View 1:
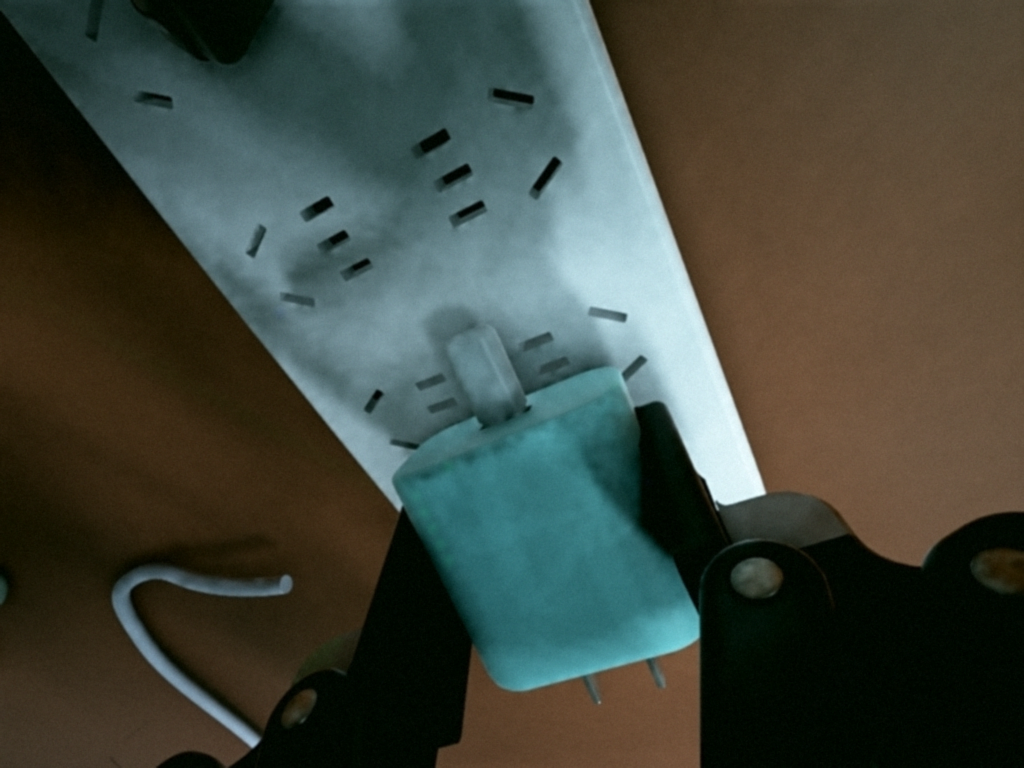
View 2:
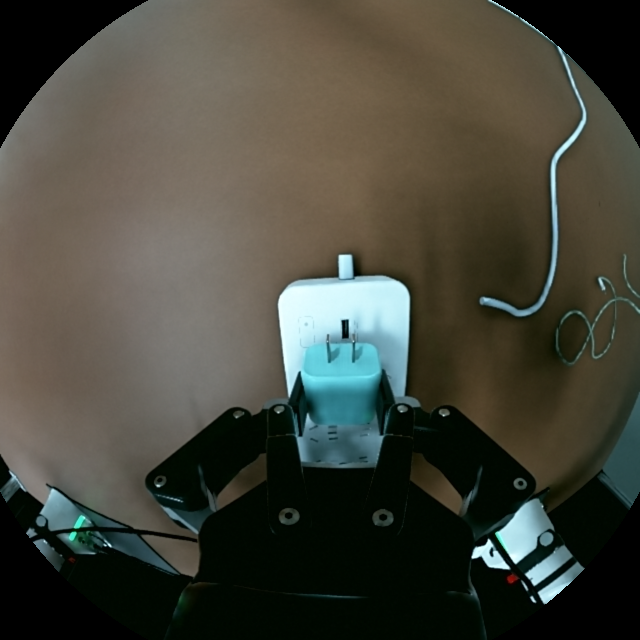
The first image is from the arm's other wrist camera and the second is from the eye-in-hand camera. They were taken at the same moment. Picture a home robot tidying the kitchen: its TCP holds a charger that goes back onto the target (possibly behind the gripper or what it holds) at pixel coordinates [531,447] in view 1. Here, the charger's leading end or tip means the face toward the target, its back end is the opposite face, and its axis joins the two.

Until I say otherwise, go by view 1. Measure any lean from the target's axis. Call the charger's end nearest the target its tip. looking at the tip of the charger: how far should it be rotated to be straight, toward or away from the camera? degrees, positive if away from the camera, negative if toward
-21°

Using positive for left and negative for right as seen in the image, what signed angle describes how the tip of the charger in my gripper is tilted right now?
-3°

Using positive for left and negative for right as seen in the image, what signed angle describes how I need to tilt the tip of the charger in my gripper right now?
3°

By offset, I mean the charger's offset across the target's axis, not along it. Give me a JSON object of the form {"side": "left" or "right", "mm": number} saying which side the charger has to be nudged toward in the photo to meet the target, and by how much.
{"side": "left", "mm": 7.4}
